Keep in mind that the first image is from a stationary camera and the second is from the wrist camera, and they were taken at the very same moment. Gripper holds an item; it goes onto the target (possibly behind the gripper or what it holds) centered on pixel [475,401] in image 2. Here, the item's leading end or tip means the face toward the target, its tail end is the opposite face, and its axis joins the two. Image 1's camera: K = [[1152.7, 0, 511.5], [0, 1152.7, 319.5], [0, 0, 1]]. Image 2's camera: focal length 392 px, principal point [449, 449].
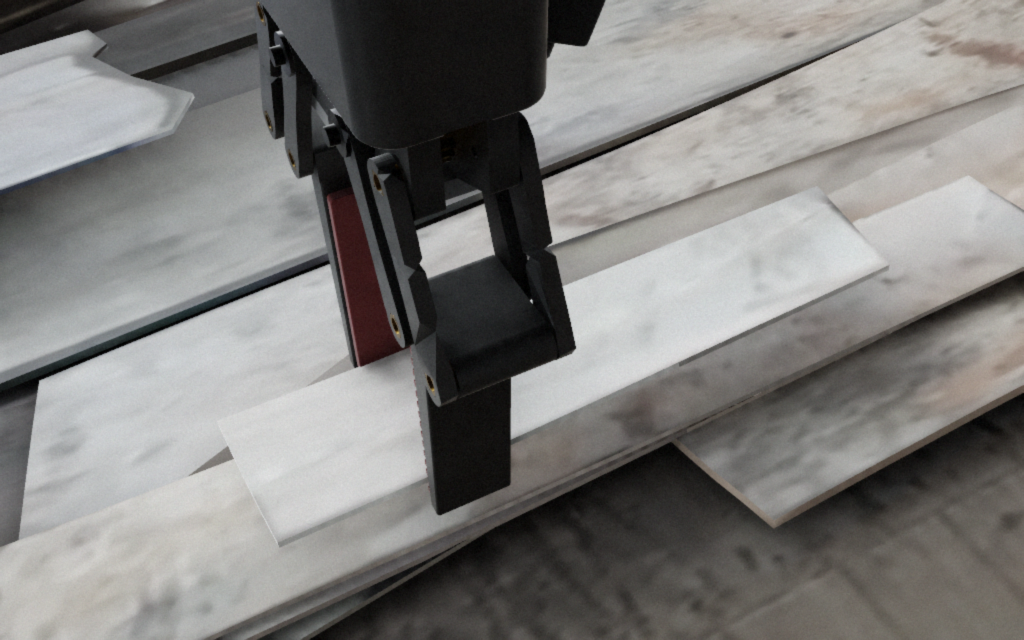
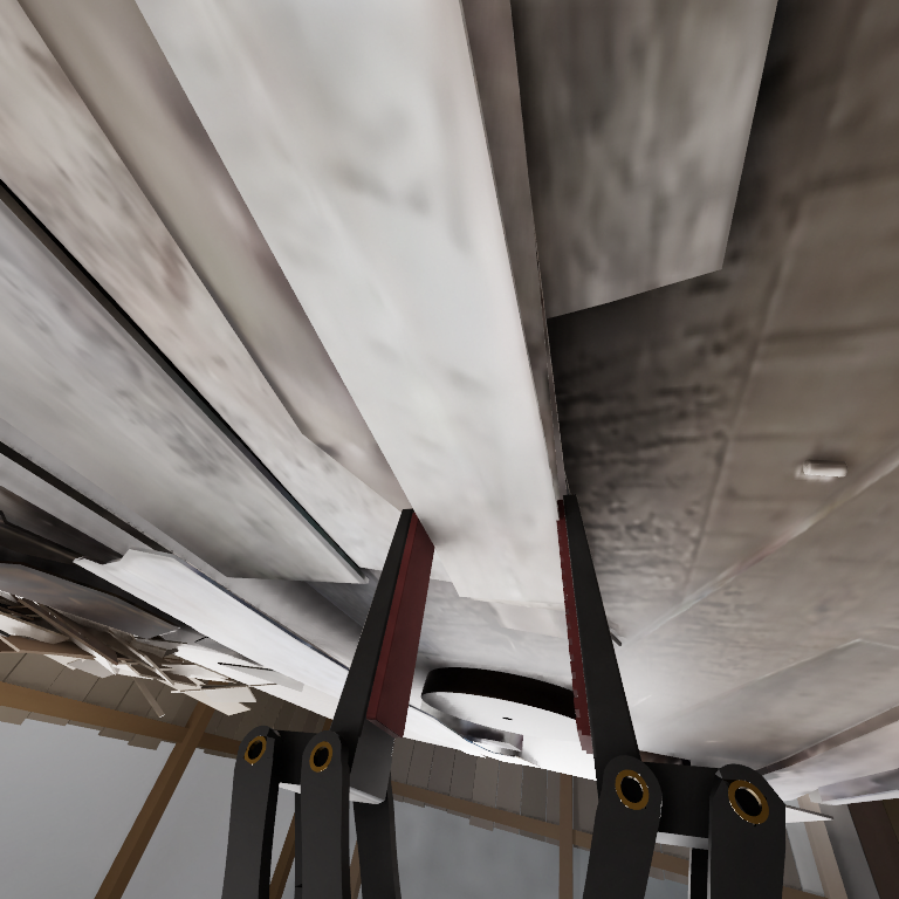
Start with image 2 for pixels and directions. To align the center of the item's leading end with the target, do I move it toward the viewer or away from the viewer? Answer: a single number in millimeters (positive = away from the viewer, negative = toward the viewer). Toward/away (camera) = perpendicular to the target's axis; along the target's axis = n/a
+10.0

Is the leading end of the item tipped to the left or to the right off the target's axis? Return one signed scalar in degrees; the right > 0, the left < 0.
+1

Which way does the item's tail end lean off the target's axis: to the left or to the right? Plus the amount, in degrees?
Left, 1°

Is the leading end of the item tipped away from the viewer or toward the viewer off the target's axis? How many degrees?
Away, 1°
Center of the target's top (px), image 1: [566, 407]
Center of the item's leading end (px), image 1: [589, 340]
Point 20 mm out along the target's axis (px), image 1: [559, 362]
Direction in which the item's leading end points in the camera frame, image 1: [0.11, 0.75, 0.65]
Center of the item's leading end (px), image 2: [450, 422]
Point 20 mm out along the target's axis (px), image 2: [465, 443]
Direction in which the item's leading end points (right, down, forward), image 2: [0.21, -0.72, 0.66]
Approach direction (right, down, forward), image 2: [0.20, -0.74, 0.64]
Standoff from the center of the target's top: 22.2 mm
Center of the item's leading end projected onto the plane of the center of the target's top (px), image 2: [463, 374]
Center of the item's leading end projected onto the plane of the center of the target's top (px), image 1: [595, 390]

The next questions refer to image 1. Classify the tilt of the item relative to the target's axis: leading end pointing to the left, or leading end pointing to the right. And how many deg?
Left, 1°
